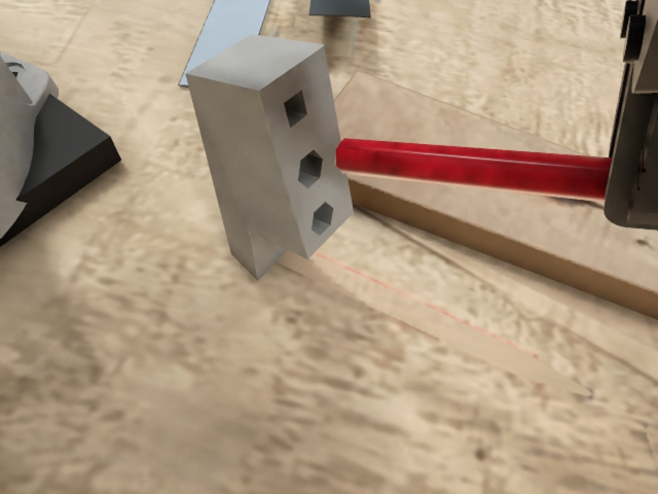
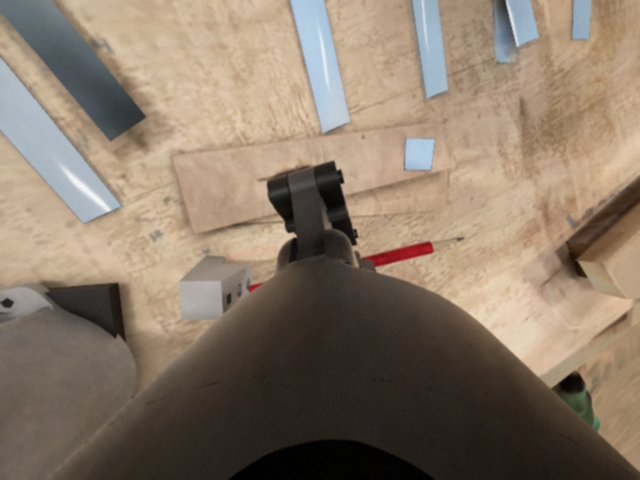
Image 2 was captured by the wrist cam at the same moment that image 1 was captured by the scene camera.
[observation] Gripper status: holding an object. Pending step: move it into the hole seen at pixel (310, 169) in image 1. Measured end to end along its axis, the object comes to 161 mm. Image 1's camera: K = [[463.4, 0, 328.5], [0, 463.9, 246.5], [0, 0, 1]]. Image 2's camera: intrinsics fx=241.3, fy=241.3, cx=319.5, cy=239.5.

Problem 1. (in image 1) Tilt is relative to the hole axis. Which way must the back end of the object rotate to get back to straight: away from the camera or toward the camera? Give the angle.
Toward the camera, 9°
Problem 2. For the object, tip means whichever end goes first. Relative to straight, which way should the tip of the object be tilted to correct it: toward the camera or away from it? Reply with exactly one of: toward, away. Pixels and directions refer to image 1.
away
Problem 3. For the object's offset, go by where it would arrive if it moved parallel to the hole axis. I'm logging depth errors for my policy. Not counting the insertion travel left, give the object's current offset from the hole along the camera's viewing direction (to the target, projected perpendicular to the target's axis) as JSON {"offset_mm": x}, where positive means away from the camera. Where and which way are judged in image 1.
{"offset_mm": -4.4}
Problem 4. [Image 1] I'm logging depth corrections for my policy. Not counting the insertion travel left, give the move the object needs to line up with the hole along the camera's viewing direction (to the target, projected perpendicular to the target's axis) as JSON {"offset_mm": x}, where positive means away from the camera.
{"offset_mm": 4.4}
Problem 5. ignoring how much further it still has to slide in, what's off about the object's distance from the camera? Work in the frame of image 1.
it's too close
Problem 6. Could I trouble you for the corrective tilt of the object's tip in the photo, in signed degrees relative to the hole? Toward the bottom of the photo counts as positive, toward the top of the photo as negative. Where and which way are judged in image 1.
-10°
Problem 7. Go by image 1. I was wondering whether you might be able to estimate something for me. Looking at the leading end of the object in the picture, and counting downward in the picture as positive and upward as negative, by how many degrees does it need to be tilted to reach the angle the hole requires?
-10°
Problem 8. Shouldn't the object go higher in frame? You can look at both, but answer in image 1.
No
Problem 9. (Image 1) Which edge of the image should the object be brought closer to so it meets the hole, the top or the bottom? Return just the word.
bottom
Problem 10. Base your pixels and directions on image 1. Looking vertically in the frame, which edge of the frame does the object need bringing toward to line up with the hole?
The bottom edge
